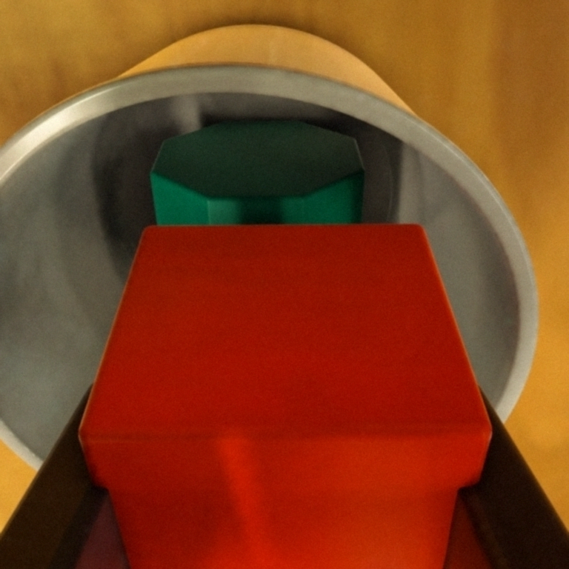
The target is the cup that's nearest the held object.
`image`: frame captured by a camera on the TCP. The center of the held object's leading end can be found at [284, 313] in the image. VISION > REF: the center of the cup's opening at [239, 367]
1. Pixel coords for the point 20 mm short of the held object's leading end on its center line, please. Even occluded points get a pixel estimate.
[284, 425]
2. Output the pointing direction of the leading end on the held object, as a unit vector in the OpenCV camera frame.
[0.00, -0.56, 0.83]
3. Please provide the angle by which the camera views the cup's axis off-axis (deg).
42
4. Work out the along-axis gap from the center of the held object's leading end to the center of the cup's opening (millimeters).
3
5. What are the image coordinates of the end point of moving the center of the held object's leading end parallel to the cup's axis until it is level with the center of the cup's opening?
[284, 302]
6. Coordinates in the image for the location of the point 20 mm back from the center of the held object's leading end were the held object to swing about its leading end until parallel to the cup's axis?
[281, 424]
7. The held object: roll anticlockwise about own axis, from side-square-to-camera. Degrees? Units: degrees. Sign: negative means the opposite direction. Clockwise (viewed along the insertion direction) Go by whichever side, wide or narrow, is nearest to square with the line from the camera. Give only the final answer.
0
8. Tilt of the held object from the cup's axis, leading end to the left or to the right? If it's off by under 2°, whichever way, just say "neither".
neither
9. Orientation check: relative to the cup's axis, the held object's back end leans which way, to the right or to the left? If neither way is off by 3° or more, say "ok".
ok
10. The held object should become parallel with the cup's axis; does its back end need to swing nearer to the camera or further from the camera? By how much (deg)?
0°
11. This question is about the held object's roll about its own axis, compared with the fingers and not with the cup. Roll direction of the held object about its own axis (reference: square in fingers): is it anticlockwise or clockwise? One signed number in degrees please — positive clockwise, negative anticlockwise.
0
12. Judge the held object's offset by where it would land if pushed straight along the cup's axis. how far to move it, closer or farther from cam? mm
farther, 12 mm
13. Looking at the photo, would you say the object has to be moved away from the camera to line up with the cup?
Yes
